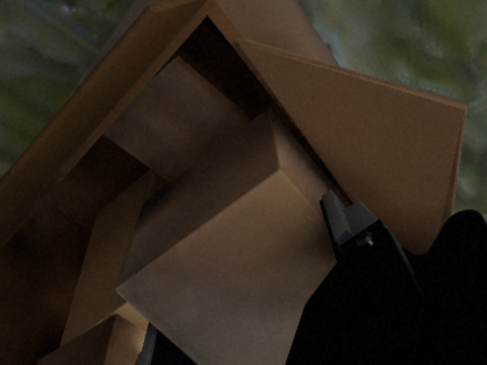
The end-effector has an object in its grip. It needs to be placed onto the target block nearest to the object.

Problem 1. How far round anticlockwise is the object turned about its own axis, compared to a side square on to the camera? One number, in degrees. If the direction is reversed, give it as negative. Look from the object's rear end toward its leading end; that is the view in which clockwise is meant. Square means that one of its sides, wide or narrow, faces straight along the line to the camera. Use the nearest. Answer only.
36
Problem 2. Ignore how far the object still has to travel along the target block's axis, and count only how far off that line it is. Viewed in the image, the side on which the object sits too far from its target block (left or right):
Right
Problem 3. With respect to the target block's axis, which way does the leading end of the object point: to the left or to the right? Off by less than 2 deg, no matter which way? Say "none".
none
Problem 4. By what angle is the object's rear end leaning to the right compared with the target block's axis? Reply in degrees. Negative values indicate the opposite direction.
-1
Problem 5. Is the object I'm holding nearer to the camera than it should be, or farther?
It's nearer than it should be.
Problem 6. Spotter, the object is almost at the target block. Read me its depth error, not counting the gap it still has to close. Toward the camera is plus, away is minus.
+8.1 mm
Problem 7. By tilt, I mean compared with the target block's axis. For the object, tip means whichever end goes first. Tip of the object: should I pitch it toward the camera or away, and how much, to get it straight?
Toward, 14°
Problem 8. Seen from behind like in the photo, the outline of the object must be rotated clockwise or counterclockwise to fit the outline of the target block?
counterclockwise
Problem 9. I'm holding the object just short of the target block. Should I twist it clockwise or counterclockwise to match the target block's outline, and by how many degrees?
Counterclockwise, 5 degrees.
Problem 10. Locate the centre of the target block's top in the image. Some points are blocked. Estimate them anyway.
[179, 129]
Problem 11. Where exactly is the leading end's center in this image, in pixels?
[253, 208]
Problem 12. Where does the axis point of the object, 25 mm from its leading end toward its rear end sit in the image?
[255, 243]
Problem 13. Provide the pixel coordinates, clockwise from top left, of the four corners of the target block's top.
[94, 130], [177, 53], [261, 127], [180, 192]
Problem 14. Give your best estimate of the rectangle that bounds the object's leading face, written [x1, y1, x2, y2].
[143, 106, 358, 297]
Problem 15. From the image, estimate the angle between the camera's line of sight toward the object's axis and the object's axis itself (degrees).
28
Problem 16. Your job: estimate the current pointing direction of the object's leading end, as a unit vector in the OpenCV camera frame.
[-0.08, -0.38, 0.92]
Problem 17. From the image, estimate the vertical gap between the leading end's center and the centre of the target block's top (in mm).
64.2
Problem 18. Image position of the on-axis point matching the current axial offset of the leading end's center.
[167, 221]
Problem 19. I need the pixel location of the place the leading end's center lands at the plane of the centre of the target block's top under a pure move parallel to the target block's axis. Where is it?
[248, 118]
